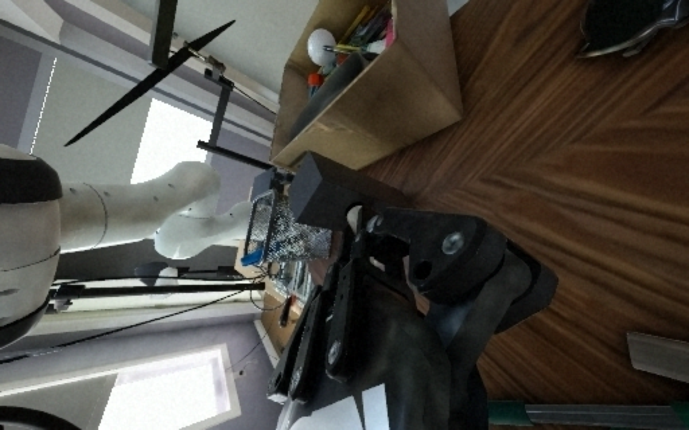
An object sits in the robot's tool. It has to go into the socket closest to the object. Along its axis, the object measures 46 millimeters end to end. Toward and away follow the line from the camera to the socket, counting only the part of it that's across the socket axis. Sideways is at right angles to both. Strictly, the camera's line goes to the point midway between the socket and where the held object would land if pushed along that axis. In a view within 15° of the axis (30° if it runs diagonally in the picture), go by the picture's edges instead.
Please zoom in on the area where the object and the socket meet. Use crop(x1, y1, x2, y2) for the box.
crop(280, 140, 420, 280)
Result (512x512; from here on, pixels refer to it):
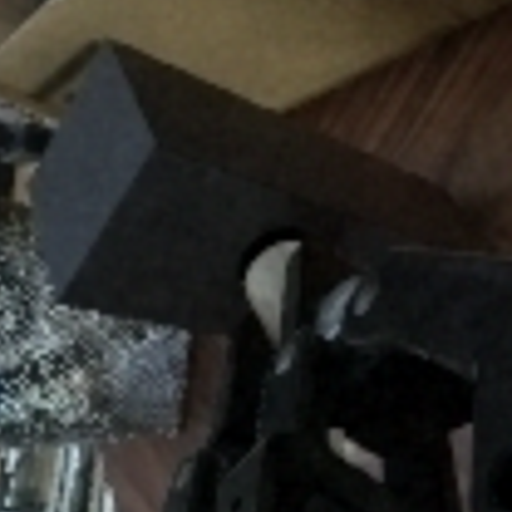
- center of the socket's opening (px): [275, 258]
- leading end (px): [277, 267]
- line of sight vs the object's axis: 55°
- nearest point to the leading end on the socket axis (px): [280, 268]
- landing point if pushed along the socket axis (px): [272, 257]
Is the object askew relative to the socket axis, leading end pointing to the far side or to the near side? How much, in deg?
near side, 4°
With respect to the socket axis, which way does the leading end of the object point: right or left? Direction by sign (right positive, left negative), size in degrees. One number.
-2
